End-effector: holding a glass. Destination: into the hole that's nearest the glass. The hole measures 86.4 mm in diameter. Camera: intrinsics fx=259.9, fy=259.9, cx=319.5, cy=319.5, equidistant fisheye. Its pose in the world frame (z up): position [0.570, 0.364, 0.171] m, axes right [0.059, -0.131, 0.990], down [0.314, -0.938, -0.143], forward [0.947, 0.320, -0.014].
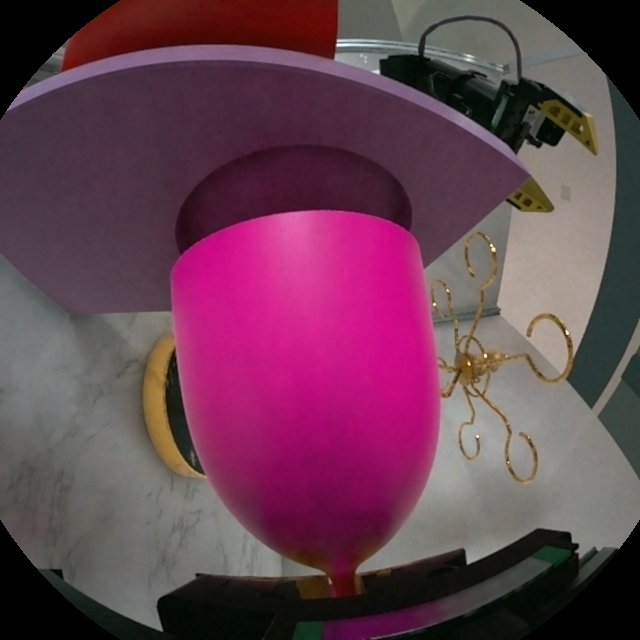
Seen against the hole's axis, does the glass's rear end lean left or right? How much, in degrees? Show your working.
Leading end at [296, 279]
50 mm back along its center line: [317, 427]
If it were straight, that would be at [315, 431]
The difference has a component of 2.9 px right
At about 3.22 px/mm, that's 2.9 / 3.22 = 0.9 mm
Its rear end leans asin(0.9 / 50) = 1° that way, so its leading end points left
Answer: Right, 1°
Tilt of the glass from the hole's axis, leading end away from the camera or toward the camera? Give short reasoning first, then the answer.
If it were straight, the glass would be seen about 62° from end-on
It's seen about 71° from end-on
Its rear end leans 71 - 62 = 9° away from the camera, so its leading end points toward the camera
Answer: Toward
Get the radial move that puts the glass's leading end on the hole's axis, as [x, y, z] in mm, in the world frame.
[-0.4, 0.0, 1.0]
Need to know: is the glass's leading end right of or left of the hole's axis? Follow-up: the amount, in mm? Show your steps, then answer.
Leading end at [296, 279], hole at [295, 245]
Gap along the axis ≈ 13.9 mm
Pushed straight in, it lands at [293, 246]
Its miss has a component of 2.6 px left
Scale that way ≈ 2.73 px/mm
Offset = 2.6 / 2.73 = 1.0 mm
Answer: Left, 1.0 mm
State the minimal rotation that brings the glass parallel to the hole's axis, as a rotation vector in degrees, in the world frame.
[0, 0, -9]
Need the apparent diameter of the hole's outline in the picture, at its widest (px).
238 px
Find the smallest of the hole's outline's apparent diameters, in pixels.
149 px
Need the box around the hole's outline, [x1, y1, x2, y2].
[175, 144, 411, 296]
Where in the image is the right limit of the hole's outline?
[406, 238]
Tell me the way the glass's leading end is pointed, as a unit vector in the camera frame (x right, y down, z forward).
[-0.14, -0.98, 0.17]
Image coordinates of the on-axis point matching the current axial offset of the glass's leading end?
[299, 278]
